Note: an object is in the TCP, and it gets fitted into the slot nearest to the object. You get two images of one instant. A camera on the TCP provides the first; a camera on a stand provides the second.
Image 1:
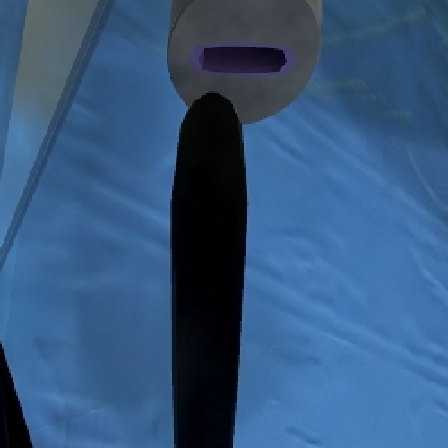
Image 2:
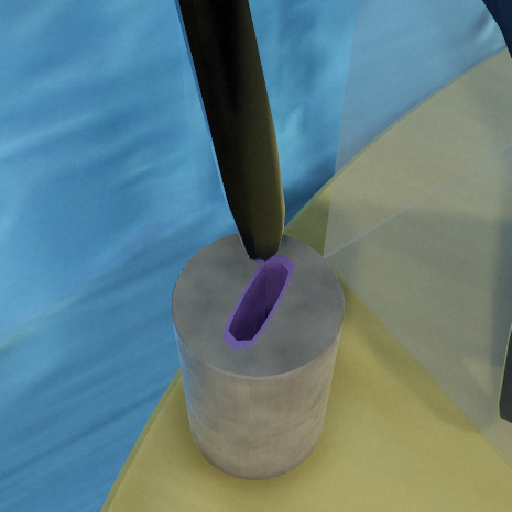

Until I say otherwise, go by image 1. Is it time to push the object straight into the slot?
Not yet. Swing the object's rear end 8.5° nearer to the camera, pivoting on its leading end. Shift the object 5.1 mm to the right. Then guide it straight in.
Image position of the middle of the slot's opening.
(242, 60)
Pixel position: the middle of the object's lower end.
(212, 98)
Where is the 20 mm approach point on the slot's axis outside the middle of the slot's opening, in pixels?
(238, 152)
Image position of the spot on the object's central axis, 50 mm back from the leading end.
(198, 366)
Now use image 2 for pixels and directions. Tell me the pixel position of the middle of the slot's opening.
(259, 300)
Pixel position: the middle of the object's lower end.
(269, 249)
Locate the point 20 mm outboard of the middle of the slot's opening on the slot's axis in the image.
(260, 230)
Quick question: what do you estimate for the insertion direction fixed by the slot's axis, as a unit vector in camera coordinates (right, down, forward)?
[-0.15, 0.49, 0.86]
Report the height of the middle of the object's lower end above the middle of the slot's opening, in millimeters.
7.7 mm
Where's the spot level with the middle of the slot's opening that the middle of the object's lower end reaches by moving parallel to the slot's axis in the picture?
(268, 275)
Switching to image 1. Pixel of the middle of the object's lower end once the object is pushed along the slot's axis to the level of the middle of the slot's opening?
(214, 63)
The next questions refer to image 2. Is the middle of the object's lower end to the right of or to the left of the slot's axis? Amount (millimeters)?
right, 1.3 mm
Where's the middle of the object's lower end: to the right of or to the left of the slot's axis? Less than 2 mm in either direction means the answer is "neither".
neither
